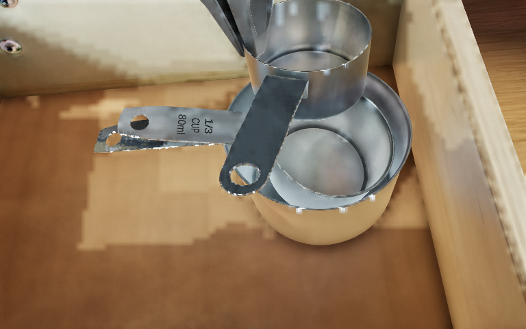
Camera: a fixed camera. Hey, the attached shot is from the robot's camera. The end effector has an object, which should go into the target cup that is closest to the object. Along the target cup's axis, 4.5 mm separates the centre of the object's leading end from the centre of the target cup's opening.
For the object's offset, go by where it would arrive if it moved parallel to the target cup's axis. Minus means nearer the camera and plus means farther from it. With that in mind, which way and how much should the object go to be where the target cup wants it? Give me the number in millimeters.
-21.5 mm
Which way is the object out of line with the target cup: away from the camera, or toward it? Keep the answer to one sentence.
It is out of line away from the camera.
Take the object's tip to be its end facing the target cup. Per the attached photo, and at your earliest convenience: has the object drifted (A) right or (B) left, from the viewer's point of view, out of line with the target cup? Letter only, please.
B
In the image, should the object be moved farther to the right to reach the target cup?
Yes
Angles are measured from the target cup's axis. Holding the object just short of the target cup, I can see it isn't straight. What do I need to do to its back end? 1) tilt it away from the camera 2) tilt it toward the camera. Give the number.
2
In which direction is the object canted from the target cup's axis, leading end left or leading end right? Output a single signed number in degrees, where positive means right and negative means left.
-1
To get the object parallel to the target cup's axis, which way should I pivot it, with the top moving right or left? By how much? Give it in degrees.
Left, 1°
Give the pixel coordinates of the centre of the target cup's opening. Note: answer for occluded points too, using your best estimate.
(315, 127)
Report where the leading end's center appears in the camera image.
(308, 85)
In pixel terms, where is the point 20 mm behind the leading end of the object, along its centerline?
(308, 50)
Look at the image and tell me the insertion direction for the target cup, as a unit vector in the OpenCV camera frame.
[0.09, 0.52, 0.85]
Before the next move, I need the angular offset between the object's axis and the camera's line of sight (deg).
51°
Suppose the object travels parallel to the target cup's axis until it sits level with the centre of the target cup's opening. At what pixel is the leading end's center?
(308, 91)
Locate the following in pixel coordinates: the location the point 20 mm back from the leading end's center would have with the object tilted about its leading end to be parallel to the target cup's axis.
(308, 55)
